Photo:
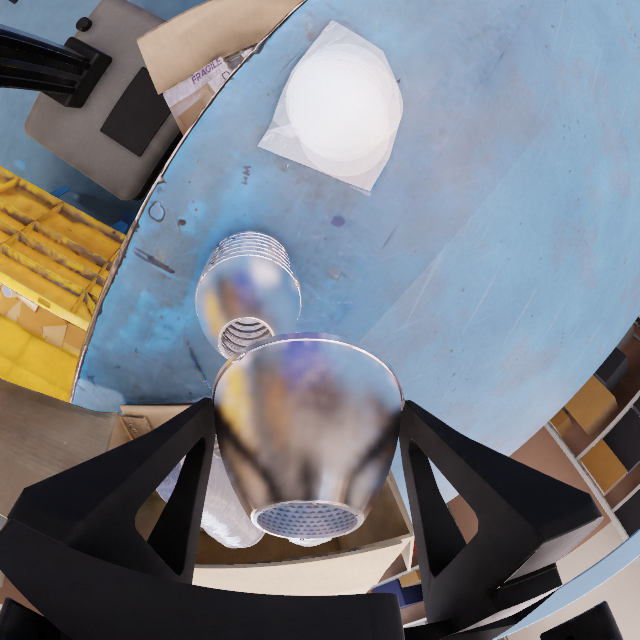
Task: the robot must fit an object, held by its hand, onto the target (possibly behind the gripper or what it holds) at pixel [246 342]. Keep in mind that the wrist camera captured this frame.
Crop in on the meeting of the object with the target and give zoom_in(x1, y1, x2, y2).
zoom_in(110, 210, 450, 550)
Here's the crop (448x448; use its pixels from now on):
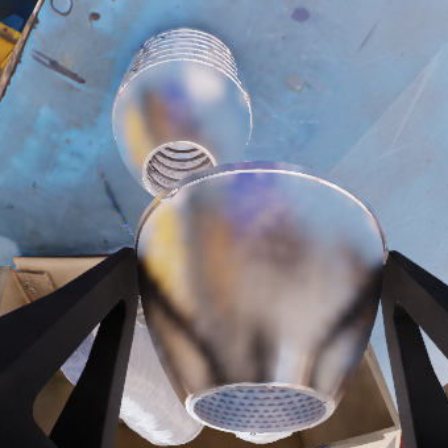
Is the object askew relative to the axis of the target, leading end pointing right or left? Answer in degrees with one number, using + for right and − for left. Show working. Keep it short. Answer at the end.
Leading end at [260, 263]
30 mm back along its center line: [259, 356]
If it were straight, that would be at [279, 354]
The difference has a component of 19.7 px left
At about 4.25 px/mm, that's 19.7 / 4.25 = 4.6 mm
Its tail end leans asin(4.6 / 30) = 9° that way, so its leading end points right
Answer: 9
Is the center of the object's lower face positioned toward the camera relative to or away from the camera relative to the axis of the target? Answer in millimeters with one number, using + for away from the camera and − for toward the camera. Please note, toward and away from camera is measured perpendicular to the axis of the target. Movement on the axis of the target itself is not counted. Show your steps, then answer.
Leading end at [260, 263], target at [180, 174]
Gap along the axis ≈ 61.5 mm
Pushed straight on, it lands at [237, 149]
Its miss has a component of 20.7 px toward the camera
Scale that way ≈ 2.07 px/mm
Offset = 20.7 / 2.07 = 10.0 mm
Answer: -10.0
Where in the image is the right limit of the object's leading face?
[383, 261]
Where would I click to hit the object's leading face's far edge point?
[260, 330]
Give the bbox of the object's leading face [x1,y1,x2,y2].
[135, 159, 385, 330]
